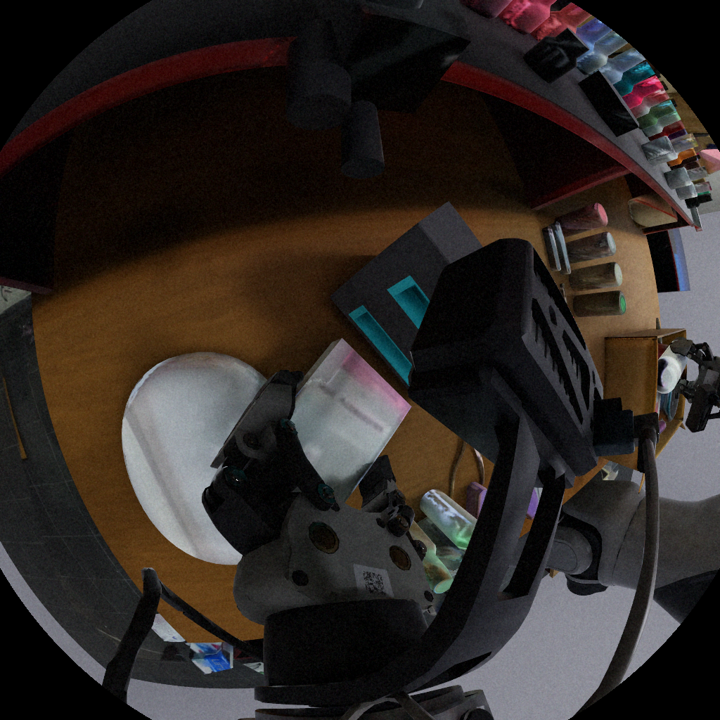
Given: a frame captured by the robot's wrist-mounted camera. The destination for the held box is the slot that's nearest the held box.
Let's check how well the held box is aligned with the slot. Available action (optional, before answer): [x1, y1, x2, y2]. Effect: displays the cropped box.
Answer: [270, 270, 520, 520]
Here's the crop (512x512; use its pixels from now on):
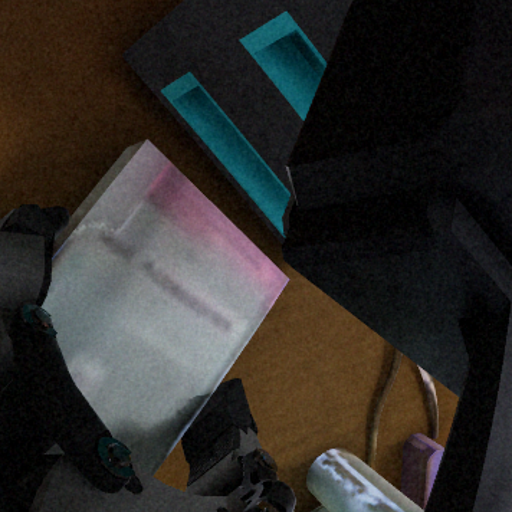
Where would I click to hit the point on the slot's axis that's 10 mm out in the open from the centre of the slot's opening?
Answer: [232, 188]
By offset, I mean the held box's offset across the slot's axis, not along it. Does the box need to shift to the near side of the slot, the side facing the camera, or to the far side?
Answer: near
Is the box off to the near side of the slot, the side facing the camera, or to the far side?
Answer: far
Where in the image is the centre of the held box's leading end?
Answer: [209, 214]
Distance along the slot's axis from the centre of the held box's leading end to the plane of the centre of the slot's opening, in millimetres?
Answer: 23 mm
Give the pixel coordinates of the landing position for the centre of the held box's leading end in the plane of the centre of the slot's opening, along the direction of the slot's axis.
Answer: [246, 171]
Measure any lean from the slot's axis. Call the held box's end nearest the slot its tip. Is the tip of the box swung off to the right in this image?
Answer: No.
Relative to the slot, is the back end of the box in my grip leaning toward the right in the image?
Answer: Yes
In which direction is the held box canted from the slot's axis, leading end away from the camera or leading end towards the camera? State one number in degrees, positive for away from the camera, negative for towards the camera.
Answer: -6
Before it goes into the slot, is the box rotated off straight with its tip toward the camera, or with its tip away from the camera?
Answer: It's rotated with its tip toward the camera.
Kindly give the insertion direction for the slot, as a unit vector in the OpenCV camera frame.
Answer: [0.61, -0.66, 0.43]
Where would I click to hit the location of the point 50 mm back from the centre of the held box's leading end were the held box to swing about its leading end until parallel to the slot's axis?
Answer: [115, 322]
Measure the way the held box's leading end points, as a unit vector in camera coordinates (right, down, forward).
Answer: [0.59, -0.73, 0.35]
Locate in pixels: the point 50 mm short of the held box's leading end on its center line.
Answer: [120, 329]
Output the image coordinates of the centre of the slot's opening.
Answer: [248, 169]
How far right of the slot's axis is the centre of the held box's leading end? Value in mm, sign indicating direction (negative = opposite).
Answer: 0
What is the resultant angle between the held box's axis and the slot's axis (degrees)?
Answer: 7 deg
